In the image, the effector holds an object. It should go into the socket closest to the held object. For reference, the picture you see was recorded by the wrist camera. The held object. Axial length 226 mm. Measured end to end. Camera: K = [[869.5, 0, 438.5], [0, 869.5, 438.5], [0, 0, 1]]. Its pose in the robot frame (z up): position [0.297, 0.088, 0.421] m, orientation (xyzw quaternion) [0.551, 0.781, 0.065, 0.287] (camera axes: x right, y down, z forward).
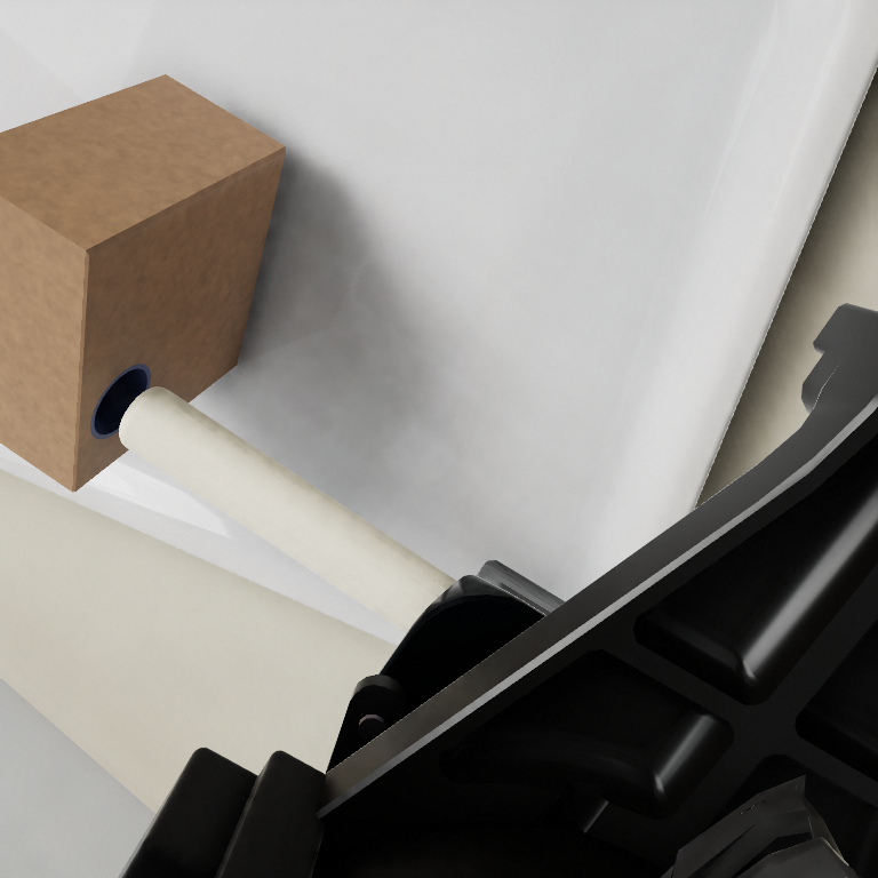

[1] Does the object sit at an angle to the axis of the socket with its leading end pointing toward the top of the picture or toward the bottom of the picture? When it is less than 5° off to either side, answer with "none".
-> none
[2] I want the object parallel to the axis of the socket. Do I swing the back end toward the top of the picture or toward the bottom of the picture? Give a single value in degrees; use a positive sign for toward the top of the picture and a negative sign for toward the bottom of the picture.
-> 0
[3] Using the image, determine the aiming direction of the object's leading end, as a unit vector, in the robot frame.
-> [-0.24, -0.97, 0.06]
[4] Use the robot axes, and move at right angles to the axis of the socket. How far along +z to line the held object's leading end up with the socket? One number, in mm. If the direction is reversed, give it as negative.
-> -3.7
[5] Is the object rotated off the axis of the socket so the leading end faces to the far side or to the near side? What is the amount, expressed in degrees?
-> near side, 5°
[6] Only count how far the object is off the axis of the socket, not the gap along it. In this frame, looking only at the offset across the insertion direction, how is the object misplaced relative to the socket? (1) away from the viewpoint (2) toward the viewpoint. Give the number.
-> 2
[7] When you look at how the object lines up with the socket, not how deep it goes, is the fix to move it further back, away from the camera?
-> Yes
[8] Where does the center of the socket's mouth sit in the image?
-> [121, 401]
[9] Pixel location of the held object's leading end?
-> [136, 411]
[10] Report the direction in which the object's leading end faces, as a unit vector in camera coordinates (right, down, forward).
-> [-0.84, -0.55, 0.04]
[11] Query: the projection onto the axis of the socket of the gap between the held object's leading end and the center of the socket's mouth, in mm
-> 6.0 mm
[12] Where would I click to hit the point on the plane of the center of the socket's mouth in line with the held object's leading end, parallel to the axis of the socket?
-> [112, 395]
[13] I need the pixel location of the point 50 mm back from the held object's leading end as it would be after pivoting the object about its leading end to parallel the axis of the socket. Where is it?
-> [343, 547]
